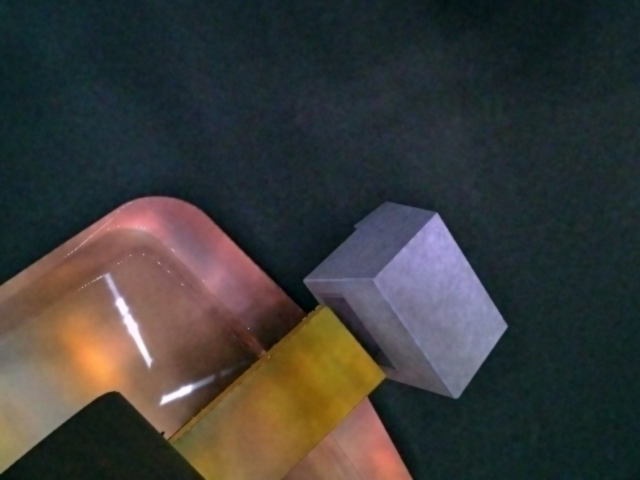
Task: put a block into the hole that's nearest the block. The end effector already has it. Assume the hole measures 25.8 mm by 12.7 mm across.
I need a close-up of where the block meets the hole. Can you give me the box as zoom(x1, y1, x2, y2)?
zoom(190, 210, 460, 480)
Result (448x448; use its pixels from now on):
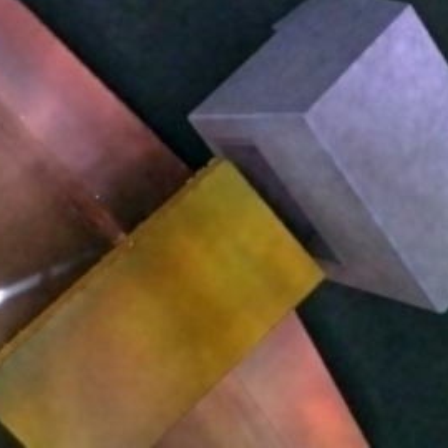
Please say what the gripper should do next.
Swing the block's back end 5° right and 13° toward the camera, pivoting on its leading end. Roll it 13° clockwise, as seen from its back end. Move the block 2 mm away from the camera. Then push it straight in.
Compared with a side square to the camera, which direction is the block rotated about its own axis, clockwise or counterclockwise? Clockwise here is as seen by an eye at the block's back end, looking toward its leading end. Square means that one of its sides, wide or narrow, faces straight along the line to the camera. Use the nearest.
clockwise
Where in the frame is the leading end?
(268, 213)
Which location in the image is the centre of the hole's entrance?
(277, 203)
